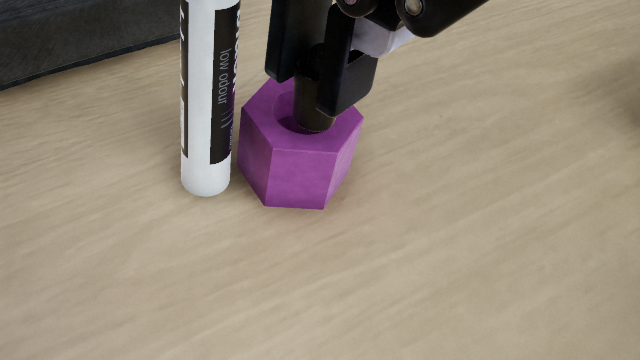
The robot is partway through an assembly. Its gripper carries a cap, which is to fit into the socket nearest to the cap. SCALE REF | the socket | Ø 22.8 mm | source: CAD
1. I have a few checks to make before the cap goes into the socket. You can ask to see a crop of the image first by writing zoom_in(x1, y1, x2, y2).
zoom_in(230, 30, 390, 190)
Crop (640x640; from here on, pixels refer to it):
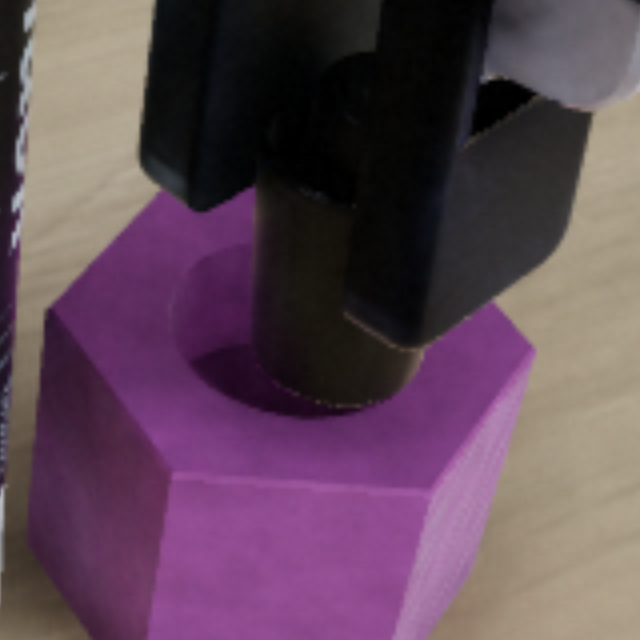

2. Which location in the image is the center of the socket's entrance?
(295, 326)

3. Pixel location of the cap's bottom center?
(334, 344)

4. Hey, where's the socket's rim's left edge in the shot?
(169, 300)

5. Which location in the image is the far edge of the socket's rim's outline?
(313, 243)

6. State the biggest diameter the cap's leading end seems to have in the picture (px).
177 px

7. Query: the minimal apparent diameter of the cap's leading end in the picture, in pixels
122 px

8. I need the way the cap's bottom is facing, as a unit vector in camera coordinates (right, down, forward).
[-0.15, 0.64, 0.76]

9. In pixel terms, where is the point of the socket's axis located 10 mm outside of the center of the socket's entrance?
(311, 242)

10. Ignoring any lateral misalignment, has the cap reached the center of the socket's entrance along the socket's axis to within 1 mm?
No

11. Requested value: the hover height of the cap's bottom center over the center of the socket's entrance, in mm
5.2 mm

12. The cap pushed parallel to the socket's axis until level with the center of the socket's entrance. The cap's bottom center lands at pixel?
(325, 387)

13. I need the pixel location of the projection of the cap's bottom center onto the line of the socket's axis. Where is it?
(303, 283)

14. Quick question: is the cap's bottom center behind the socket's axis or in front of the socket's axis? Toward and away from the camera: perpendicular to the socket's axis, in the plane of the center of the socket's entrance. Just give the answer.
In front

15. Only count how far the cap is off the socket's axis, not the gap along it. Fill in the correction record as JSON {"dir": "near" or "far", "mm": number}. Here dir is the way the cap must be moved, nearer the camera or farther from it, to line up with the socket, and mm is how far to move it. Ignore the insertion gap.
{"dir": "far", "mm": 6.9}

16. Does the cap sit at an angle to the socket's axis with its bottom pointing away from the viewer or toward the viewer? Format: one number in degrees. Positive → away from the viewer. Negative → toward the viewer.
0

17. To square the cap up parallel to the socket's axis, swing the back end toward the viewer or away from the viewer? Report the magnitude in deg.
0°
